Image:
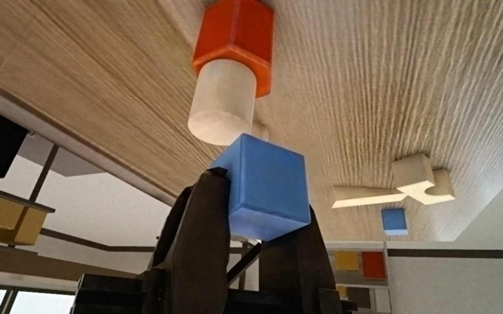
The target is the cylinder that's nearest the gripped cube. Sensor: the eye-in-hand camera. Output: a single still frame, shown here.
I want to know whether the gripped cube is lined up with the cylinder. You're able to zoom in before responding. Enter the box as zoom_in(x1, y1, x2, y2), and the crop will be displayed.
zoom_in(110, 10, 380, 280)
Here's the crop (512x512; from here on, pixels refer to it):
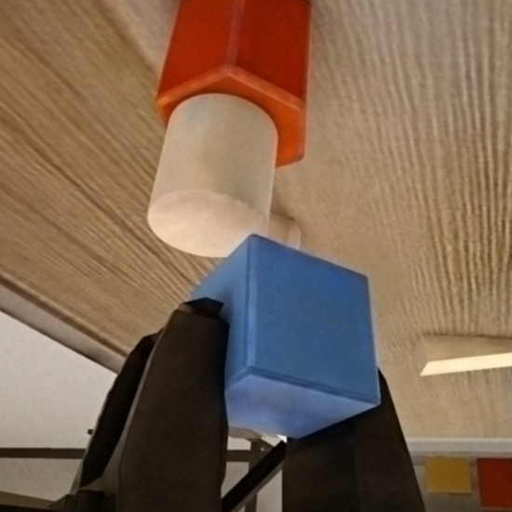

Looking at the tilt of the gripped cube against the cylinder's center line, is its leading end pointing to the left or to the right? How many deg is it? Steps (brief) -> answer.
Leading end at (277, 284)
20 mm back along its center line: (277, 368)
If it were straight, that would be at (270, 371)
The difference has a component of 6.1 px to the right
At about 4.94 px/mm, that's 6.1 / 4.94 = 1.2 mm
Its tail end leans asin(1.2 / 20) = 3° that way, so its leading end points to the left
Answer: Left, 3°

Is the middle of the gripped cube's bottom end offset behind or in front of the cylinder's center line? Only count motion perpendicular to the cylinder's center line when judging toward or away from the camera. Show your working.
Leading end at (277, 284), cylinder at (207, 228)
Gap along the axis ≈ 15.3 mm
Pushed straight on, it lands at (281, 225)
Its miss has a component of 11.9 px toward the viewer
Scale that way ≈ 2.29 px/mm
Offset = 11.9 / 2.29 = 5.2 mm
Answer: In front

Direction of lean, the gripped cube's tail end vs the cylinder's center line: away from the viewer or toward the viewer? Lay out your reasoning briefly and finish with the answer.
If it were straight, the gripped cube would be seen about 63° from end-on
It's seen about 58° from end-on
Its tail end leans 63 - 58 = 5° toward the viewer, so its leading end points away from the viewer
Answer: Toward
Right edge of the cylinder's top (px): (267, 235)
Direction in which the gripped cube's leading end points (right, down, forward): [0.01, -0.85, 0.53]
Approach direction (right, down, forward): [0.08, -0.88, 0.46]
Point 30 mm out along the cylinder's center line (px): (189, 346)
